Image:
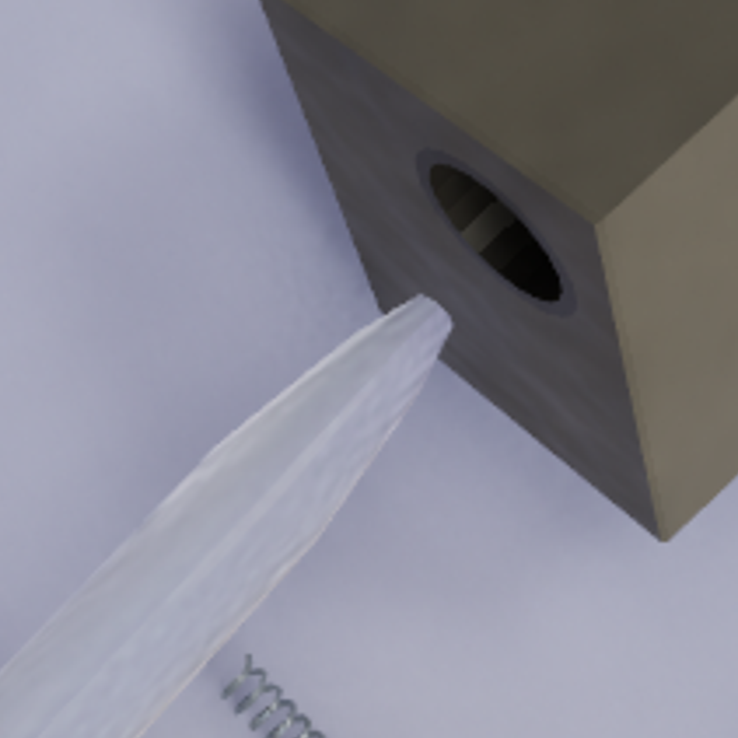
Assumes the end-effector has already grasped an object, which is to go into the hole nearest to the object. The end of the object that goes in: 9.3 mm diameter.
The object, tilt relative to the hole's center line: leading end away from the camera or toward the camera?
away
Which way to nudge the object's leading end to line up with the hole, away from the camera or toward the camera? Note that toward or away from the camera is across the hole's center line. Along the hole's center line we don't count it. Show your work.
Leading end at (435, 311), hole at (494, 233)
Gap along the axis ≈ 5.7 mm
Pushed straight in, it lands at (492, 258)
Its miss has a component of 18.7 px away from the camera
Scale that way ≈ 4.17 px/mm
Offset = 18.7 / 4.17 = 4.5 mm
Answer: toward
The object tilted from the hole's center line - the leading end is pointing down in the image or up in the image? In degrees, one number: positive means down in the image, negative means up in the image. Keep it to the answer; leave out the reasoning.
-4
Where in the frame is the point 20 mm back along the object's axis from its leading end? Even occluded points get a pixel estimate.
(246, 513)
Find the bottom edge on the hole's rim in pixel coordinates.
(558, 300)
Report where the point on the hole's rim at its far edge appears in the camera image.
(475, 251)
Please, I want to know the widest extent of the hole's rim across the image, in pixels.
182
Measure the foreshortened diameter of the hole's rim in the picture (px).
54
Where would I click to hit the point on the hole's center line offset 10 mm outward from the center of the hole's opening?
(389, 328)
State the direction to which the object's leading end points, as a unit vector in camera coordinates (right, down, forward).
[0.69, -0.69, 0.23]
